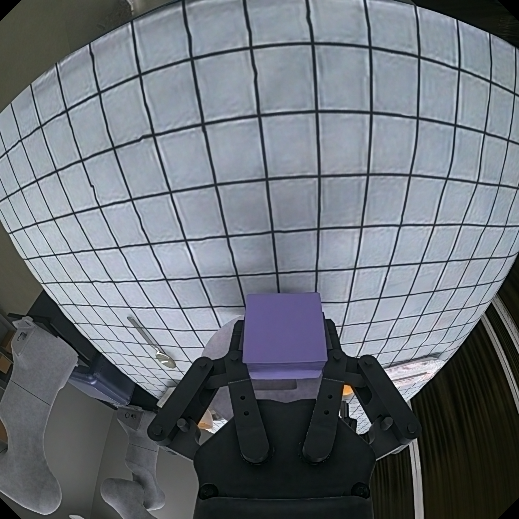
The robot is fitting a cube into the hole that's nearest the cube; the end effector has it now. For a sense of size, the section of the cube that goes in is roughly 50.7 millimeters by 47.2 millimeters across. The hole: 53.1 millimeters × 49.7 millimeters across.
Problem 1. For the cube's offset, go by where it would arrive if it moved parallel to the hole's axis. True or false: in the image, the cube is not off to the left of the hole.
True
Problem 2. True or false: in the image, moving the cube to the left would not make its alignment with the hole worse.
True
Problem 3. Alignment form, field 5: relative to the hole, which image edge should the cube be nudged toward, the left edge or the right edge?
Left edge
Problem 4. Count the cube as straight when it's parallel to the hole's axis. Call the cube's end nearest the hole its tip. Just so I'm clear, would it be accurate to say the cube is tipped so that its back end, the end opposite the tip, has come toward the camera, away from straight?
Yes
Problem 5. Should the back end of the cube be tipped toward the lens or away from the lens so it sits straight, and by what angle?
Away from the lens, 11°
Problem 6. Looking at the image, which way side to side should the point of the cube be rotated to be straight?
Right
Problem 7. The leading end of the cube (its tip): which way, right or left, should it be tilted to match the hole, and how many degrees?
Right, 2°
